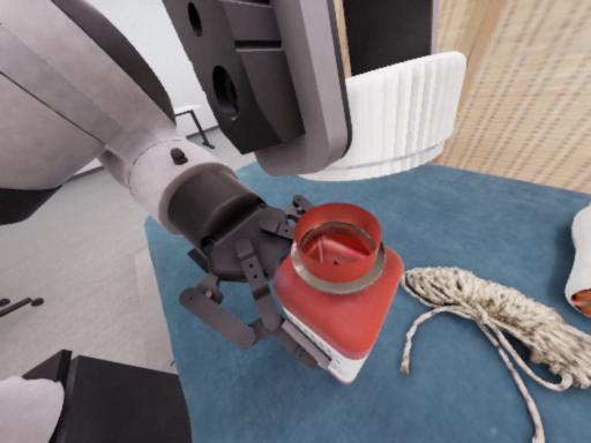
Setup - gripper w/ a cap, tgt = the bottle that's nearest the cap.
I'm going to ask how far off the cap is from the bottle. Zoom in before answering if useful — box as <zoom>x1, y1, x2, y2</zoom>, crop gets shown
<zoom>160, 0, 510, 350</zoom>
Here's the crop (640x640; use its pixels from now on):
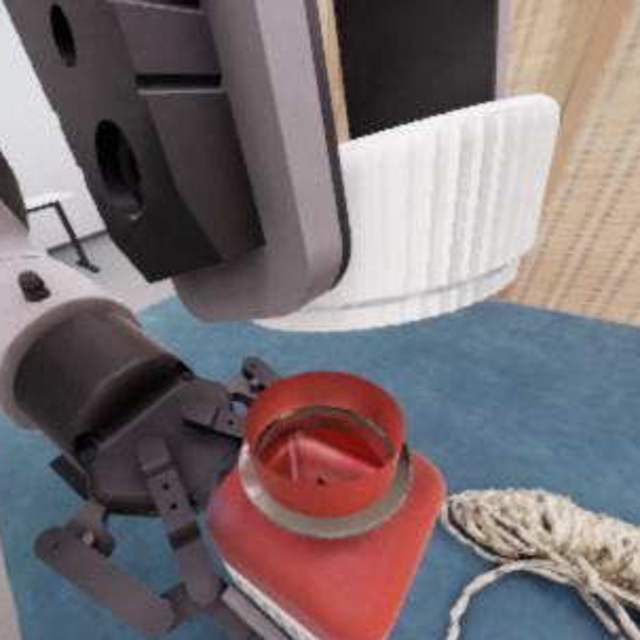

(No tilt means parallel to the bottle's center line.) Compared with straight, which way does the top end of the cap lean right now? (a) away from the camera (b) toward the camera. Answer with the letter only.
a

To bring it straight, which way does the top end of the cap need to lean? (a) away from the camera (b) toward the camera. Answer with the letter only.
b

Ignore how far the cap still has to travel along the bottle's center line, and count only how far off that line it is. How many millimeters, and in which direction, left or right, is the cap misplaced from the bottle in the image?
6.9 mm, right

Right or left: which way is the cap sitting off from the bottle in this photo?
right

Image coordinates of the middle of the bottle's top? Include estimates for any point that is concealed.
(320, 453)

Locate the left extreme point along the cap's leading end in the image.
(247, 305)

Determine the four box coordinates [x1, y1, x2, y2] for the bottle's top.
[238, 397, 413, 535]

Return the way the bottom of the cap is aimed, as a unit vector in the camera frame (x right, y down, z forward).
[0.23, 0.83, 0.51]

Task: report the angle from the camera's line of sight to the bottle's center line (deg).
38°

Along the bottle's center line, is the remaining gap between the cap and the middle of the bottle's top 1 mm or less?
no

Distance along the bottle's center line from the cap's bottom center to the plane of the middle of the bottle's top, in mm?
42.6 mm

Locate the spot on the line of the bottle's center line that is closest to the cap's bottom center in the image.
(316, 293)

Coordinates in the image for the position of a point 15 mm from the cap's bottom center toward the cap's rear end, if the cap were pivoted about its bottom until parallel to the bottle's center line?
(369, 174)

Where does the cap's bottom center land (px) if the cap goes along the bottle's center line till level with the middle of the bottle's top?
(348, 450)
